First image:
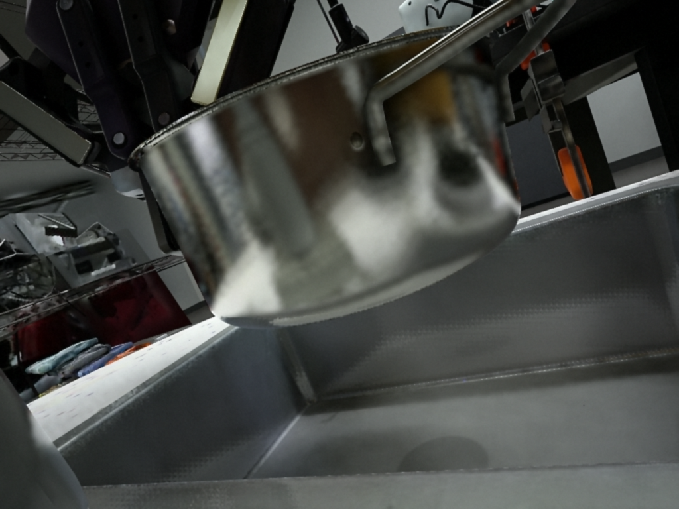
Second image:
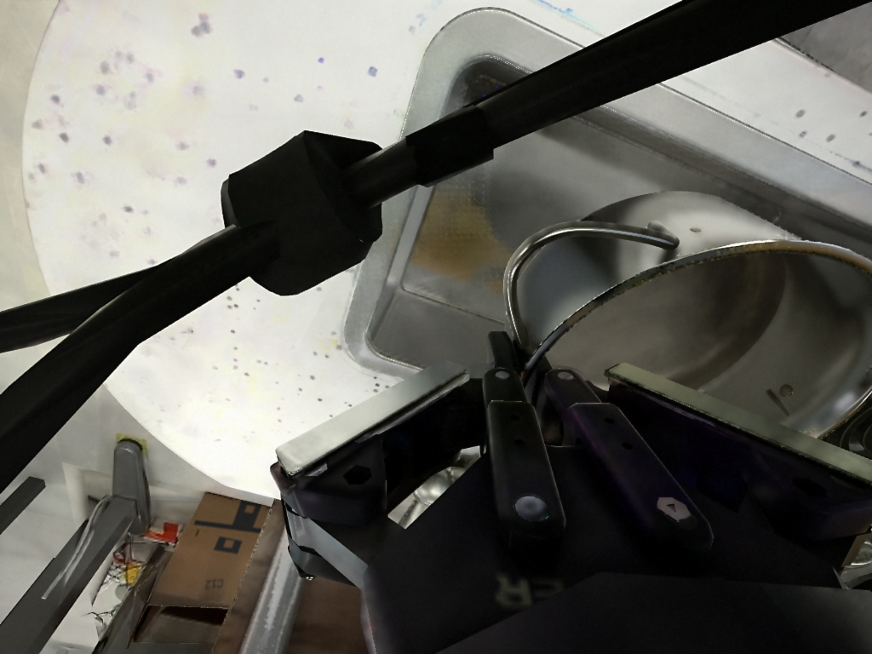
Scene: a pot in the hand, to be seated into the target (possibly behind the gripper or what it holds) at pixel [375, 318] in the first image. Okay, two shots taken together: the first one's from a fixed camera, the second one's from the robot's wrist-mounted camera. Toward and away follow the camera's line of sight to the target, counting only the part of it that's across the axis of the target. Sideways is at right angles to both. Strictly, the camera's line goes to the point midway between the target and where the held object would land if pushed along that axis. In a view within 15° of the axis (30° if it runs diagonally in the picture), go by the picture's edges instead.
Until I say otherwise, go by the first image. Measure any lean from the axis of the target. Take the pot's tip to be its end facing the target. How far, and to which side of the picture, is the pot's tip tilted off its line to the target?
3.2° to the left

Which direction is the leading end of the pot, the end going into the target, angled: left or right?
left

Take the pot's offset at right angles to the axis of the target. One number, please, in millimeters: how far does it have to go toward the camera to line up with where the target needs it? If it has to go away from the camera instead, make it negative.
+10 mm

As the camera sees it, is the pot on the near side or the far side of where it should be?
the far side

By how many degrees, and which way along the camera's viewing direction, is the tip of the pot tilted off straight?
4.2° away from the camera

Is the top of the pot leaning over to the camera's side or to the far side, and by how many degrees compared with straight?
To the camera's side, 4.2 degrees.
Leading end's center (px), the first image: (365, 268)
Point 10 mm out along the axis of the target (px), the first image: (365, 293)
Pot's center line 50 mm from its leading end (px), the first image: (322, 143)
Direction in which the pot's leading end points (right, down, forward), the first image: [0.32, 0.93, 0.18]
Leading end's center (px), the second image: (625, 306)
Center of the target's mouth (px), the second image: (604, 305)
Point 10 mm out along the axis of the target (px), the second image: (610, 316)
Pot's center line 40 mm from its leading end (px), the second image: (662, 364)
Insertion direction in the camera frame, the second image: [0.05, -0.57, 0.82]
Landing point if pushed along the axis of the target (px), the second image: (614, 288)
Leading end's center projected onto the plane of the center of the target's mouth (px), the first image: (381, 308)

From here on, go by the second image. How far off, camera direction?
7 mm too close to the camera.

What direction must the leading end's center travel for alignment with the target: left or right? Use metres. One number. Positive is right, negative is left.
-0.008

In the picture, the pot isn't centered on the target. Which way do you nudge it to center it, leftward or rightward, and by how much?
Leftward, 8 mm
